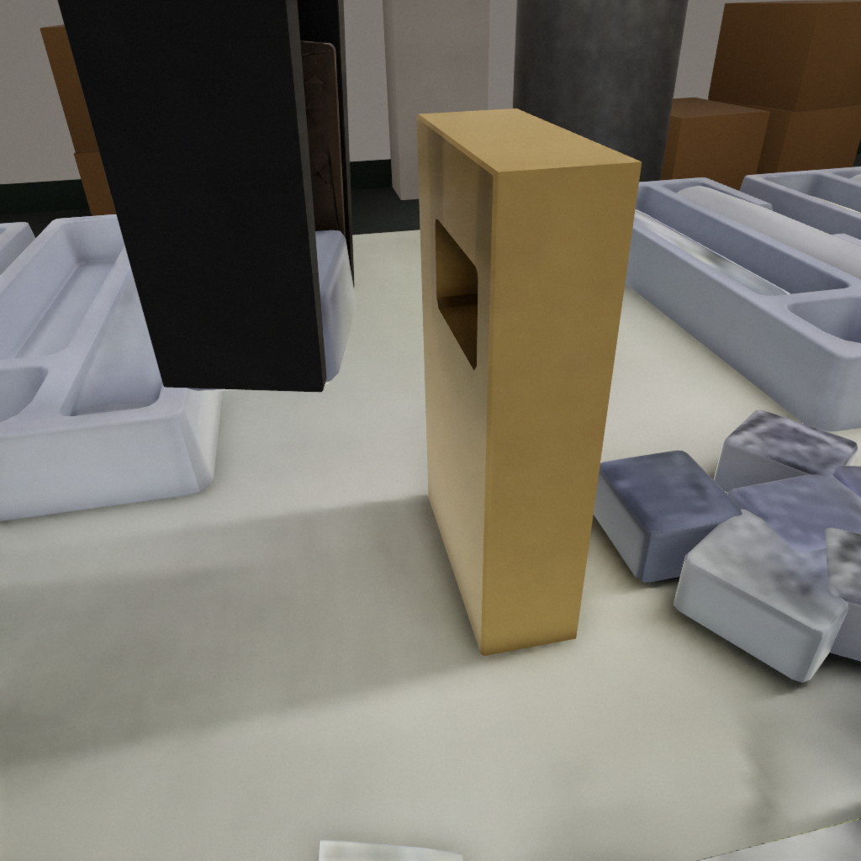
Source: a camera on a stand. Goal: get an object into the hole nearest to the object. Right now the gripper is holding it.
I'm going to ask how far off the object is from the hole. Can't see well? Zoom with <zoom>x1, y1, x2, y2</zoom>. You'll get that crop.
<zoom>240, 140, 570, 470</zoom>
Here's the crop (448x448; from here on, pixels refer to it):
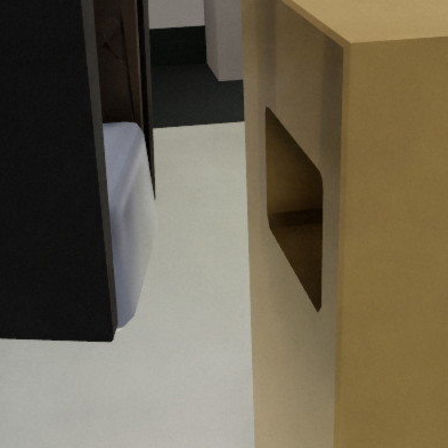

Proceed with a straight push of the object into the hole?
No. Swing the object's back end 14.0° closer to the camera, pivoting on its leading end. Turn it 2.1° counterclockwise, as seen from its back end. Move the object 0.45 cm farther from the camera. Then slide it straight in.

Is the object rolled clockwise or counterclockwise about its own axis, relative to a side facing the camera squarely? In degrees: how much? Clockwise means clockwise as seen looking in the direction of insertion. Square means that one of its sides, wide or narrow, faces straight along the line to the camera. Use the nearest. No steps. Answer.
23.8° clockwise
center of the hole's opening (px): (291, 203)
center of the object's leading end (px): (139, 219)
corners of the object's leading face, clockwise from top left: (144, 118), (161, 228), (133, 334), (109, 207)
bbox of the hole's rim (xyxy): [264, 102, 323, 319]
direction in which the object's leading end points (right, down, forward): [1.00, -0.05, -0.07]
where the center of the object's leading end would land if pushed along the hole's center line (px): (298, 203)
